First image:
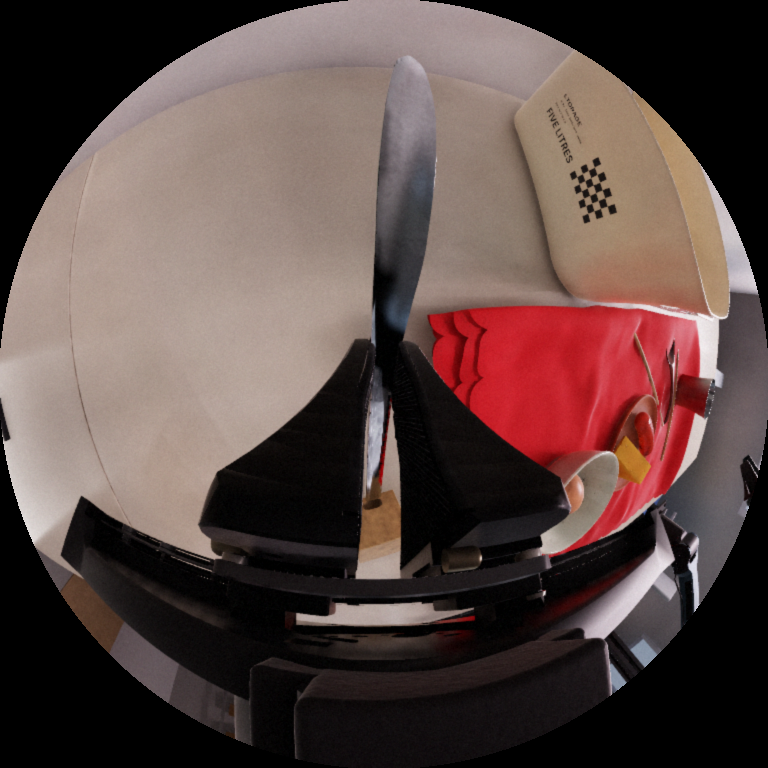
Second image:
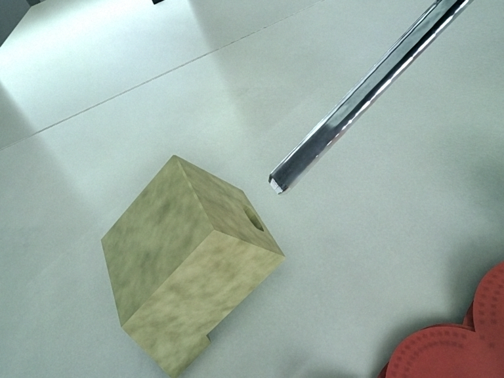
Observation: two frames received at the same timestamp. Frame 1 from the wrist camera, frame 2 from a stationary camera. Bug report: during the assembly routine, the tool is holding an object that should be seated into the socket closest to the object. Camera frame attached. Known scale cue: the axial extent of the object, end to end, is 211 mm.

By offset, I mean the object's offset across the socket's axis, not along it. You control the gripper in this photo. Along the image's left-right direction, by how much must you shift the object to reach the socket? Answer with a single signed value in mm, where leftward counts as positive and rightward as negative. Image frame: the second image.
-1.7 mm
